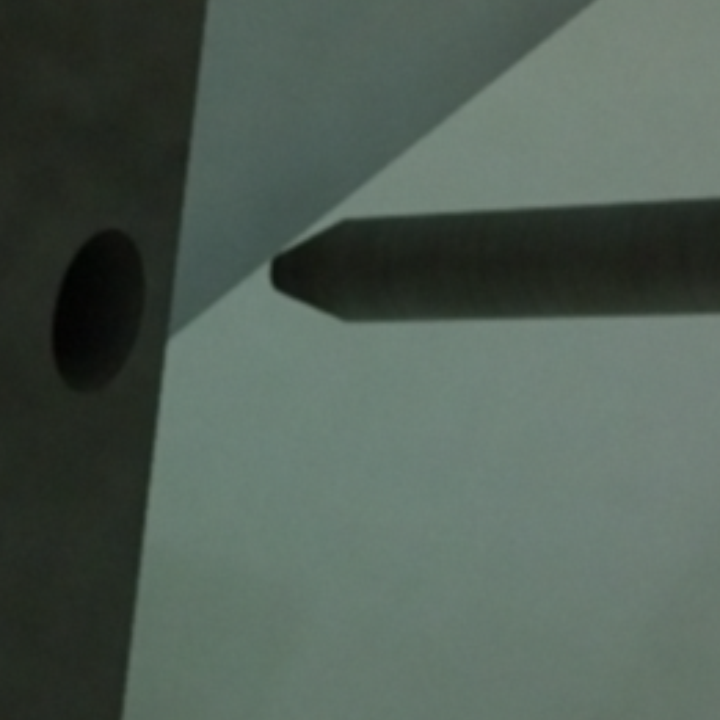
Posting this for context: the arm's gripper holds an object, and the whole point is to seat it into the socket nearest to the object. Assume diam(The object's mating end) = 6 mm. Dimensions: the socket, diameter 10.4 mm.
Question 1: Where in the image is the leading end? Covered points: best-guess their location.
(275, 273)
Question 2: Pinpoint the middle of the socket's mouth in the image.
(100, 311)
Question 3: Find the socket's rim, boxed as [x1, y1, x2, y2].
[51, 228, 145, 394]
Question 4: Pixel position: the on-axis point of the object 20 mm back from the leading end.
(597, 260)
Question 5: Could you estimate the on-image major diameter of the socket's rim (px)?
167 px
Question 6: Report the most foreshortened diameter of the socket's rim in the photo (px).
87 px
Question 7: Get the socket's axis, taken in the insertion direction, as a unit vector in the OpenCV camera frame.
[-0.87, -0.23, 0.44]
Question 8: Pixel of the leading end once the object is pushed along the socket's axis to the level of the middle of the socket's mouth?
(100, 236)
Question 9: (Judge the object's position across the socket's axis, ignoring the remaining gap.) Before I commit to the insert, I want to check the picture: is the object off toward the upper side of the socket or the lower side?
It's off toward the upper side in the picture.
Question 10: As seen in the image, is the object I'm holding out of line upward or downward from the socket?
upward
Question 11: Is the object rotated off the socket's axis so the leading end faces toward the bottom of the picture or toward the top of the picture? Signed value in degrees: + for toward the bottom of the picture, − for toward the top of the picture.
+12
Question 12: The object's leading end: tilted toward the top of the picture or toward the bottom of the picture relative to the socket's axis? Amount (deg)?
Down, 12°
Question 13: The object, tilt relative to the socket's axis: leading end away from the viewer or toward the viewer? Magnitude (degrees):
Away, 6°
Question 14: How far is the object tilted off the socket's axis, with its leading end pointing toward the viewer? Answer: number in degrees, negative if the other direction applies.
-6
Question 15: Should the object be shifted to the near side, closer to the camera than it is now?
No
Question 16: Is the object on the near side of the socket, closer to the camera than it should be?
Yes
